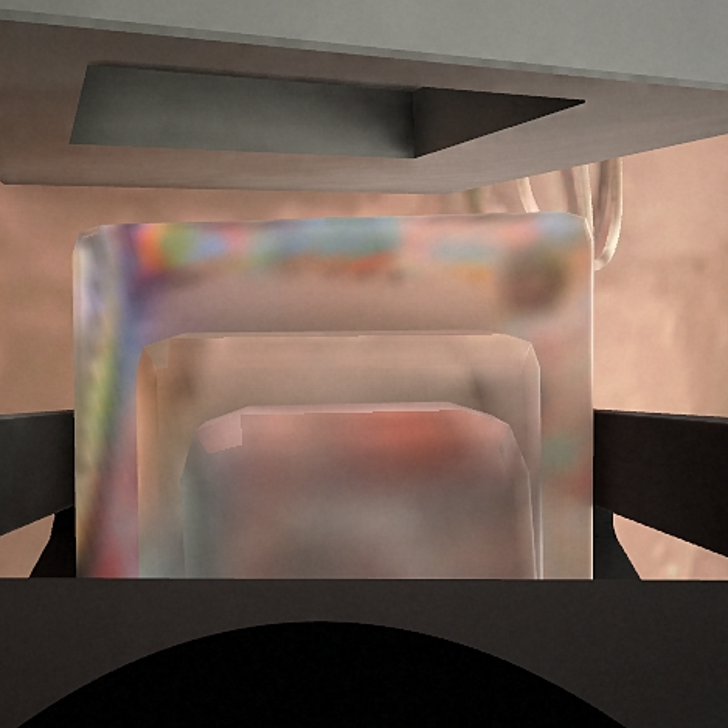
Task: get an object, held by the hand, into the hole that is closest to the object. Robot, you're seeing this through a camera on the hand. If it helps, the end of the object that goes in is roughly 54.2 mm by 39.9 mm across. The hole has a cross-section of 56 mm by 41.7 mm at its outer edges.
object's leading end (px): [327, 233]
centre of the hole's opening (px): [303, 124]
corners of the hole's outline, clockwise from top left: [89, 58], [592, 100], [414, 158], [68, 144]
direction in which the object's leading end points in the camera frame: [-0.03, -1.00, -0.01]
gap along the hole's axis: 1.4 cm
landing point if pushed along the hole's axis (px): [325, 123]
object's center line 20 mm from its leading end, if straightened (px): [331, 386]

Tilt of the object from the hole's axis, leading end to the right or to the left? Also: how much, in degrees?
1° left

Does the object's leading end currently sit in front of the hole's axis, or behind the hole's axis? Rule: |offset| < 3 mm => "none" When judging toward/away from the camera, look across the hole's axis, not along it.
none

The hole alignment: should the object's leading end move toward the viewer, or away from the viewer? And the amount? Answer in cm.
0.0 cm

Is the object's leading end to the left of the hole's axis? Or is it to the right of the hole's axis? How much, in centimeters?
0.3 cm right

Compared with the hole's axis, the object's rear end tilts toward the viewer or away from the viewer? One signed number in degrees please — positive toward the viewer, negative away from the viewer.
+2

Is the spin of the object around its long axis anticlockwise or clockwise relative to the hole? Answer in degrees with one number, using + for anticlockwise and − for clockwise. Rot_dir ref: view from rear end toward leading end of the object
+22

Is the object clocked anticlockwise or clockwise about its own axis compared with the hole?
anticlockwise

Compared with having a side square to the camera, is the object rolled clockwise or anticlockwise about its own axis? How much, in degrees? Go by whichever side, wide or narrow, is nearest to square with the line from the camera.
1° clockwise
